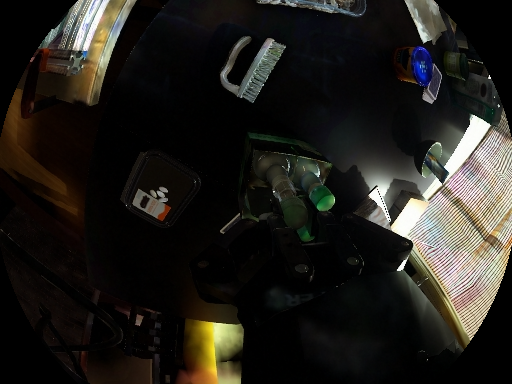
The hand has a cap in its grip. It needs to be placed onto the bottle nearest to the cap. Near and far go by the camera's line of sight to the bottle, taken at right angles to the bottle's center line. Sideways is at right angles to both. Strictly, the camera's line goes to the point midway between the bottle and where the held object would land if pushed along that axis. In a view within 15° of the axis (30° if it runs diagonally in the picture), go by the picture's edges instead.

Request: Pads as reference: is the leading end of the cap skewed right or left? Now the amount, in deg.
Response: 0°

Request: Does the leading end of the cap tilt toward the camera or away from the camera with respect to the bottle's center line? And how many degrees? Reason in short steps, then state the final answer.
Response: If it were straight, the cap would be seen about 45° from end-on
It's seen about 28° from end-on
Its tail end leans 45 - 28 = 17° toward the camera, so its leading end points away from the camera
Answer: Away, 17°

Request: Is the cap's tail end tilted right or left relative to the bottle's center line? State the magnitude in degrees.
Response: Left, 1°

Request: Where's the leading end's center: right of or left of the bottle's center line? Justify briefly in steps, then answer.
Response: Leading end at [290, 208], bottle at [287, 196]
Gap along the axis ≈ 17.8 mm
Pushed straight on, it lands at [285, 197]
Its miss has a component of 2.1 px left
Scale that way ≈ 0.98 px/mm
Offset = 2.1 / 0.98 = 2.1 mm
Answer: Left
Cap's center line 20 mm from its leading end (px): [294, 218]
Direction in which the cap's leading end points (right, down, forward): [-0.01, -0.34, 0.94]
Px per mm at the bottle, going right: 1.0
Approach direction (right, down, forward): [-0.16, -0.57, 0.80]
